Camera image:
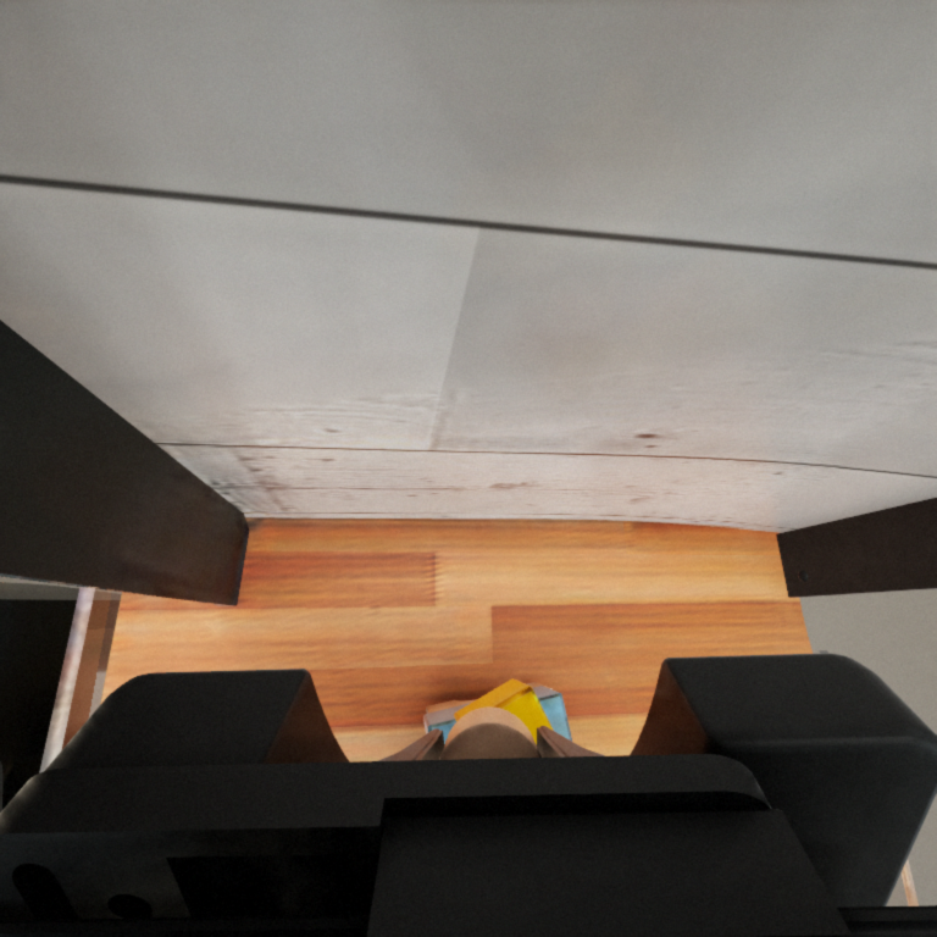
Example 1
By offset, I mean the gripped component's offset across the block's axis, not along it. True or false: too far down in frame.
False
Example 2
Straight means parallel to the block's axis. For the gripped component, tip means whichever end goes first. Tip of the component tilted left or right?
Right
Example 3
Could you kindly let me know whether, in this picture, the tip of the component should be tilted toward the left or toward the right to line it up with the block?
The tip should be tilted toward the left.
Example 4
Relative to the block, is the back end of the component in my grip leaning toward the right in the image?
No
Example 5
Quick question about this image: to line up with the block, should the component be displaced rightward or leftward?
It should be displaced rightward.
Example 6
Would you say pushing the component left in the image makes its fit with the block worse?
Yes
